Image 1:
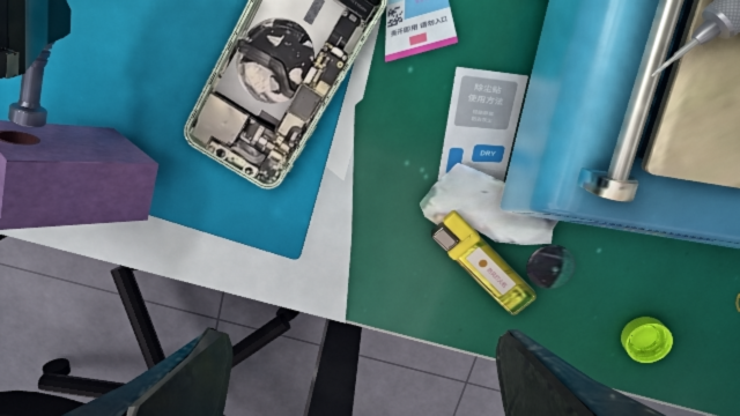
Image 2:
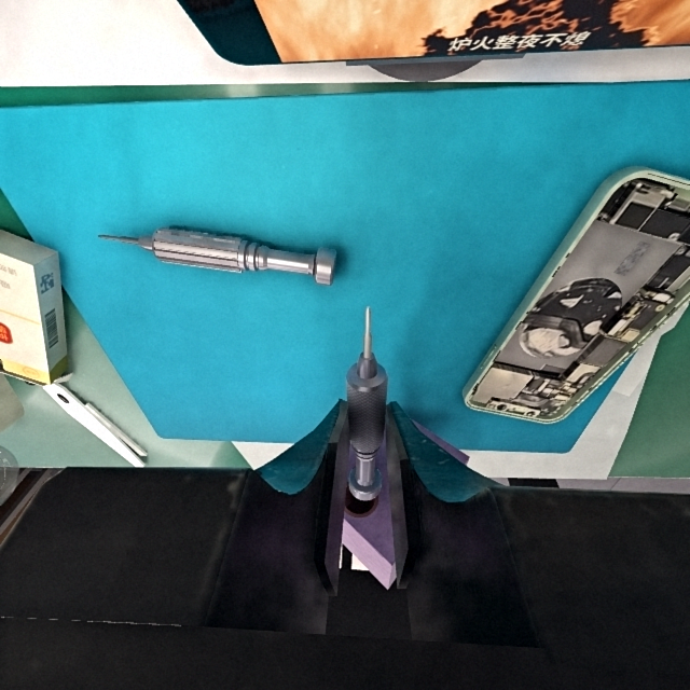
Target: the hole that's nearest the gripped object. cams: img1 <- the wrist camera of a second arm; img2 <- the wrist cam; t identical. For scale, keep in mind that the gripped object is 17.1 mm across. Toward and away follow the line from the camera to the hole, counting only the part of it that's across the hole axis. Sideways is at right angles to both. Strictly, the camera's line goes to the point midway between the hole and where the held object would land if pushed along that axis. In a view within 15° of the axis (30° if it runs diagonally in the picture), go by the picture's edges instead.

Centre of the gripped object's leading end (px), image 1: (27, 122)
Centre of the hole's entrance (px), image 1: (16, 137)
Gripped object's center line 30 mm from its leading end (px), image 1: (33, 67)
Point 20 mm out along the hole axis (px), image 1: (20, 101)
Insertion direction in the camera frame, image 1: [-0.31, 0.90, 0.31]
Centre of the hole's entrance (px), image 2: (358, 497)
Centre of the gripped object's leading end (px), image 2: (365, 485)
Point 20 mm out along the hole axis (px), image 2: (358, 478)
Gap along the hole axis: 9.4 mm
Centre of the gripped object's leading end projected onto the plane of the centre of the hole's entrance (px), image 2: (364, 493)
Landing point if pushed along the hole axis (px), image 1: (25, 138)

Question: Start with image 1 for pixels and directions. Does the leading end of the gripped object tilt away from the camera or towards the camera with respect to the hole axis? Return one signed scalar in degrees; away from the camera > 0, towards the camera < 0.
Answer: 0

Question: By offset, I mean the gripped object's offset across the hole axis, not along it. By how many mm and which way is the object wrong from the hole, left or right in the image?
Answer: 3.8 mm right

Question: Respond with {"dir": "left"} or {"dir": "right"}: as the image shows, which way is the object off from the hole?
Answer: {"dir": "right"}

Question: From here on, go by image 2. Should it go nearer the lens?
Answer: Yes

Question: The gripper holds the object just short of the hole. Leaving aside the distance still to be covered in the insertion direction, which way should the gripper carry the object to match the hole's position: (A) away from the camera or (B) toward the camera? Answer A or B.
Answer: B
